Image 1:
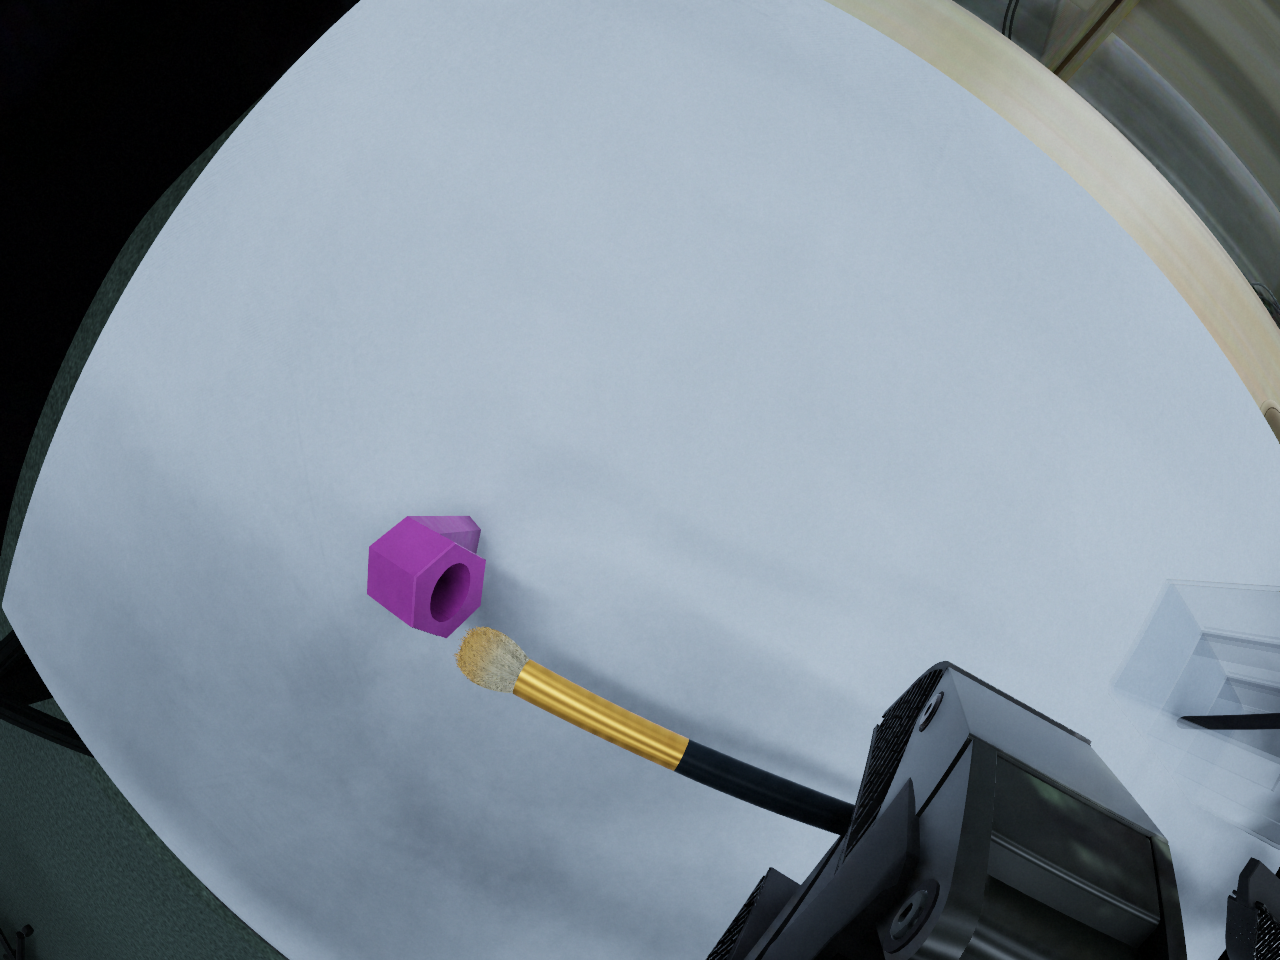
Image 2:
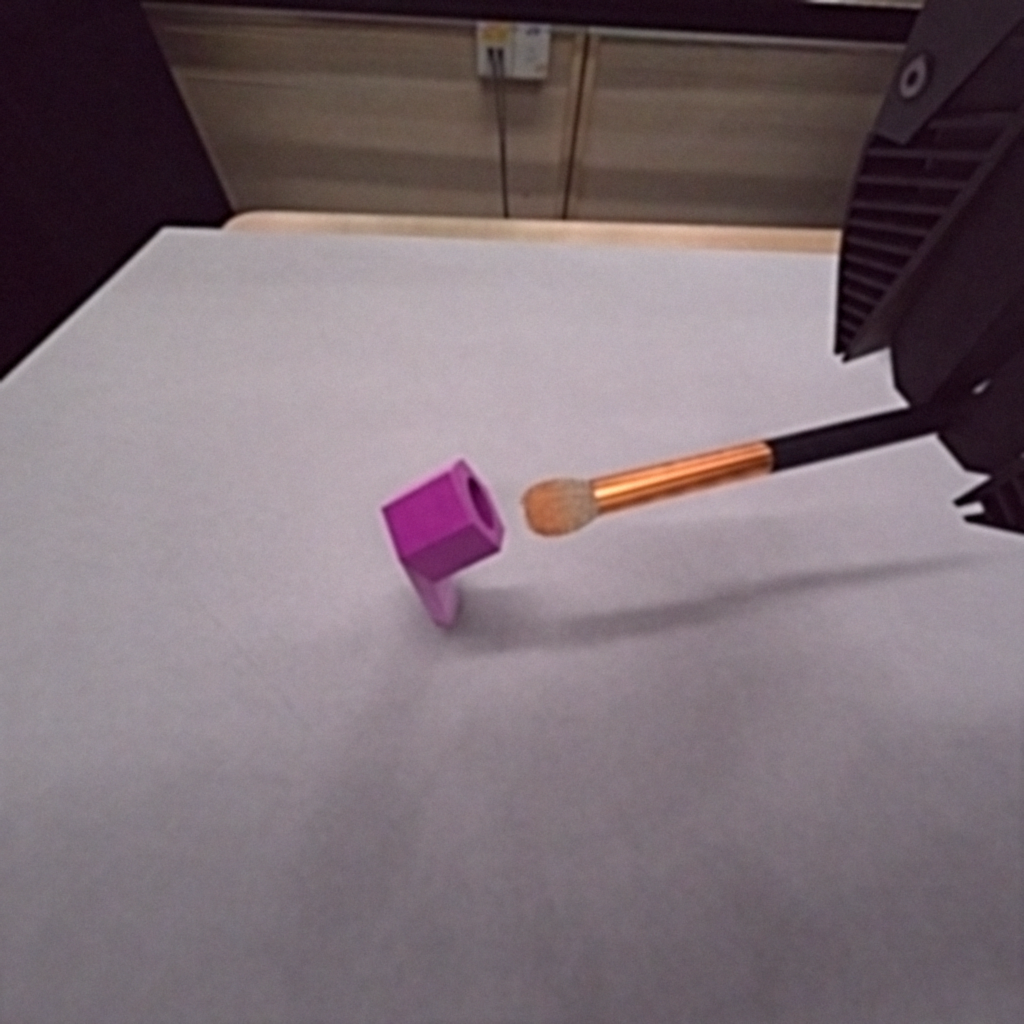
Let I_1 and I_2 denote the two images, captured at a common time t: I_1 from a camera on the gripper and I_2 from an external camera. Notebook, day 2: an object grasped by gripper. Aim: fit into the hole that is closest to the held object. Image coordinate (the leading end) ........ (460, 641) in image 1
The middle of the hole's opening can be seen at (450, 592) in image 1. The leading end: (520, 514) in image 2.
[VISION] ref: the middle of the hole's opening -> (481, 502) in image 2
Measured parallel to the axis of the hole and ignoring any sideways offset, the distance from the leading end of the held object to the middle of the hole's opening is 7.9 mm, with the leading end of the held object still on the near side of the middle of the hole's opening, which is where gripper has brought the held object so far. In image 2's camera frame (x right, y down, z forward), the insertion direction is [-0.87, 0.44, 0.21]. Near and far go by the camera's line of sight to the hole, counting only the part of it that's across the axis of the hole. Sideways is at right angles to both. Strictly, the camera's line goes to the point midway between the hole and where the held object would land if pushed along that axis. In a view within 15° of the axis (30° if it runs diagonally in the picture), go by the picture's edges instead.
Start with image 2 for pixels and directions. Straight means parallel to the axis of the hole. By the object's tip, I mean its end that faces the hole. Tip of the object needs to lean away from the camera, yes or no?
Yes

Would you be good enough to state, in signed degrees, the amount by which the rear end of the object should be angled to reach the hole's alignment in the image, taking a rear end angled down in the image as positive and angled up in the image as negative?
-14°

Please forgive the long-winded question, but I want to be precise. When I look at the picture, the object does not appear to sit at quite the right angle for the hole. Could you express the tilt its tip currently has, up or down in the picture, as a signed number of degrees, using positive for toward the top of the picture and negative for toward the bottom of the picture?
+14°

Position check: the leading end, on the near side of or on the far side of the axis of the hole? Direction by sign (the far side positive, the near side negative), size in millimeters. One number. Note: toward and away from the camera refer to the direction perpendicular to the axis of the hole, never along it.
-5.2

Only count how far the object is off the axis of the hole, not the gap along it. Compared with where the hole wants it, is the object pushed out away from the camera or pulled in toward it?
Pulled in
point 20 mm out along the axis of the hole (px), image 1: (515, 631)
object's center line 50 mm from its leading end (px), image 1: (673, 750)
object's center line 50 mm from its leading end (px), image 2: (750, 460)
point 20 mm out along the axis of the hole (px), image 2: (561, 461)
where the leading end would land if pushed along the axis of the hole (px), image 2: (487, 530)
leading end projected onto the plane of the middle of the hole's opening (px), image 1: (436, 625)
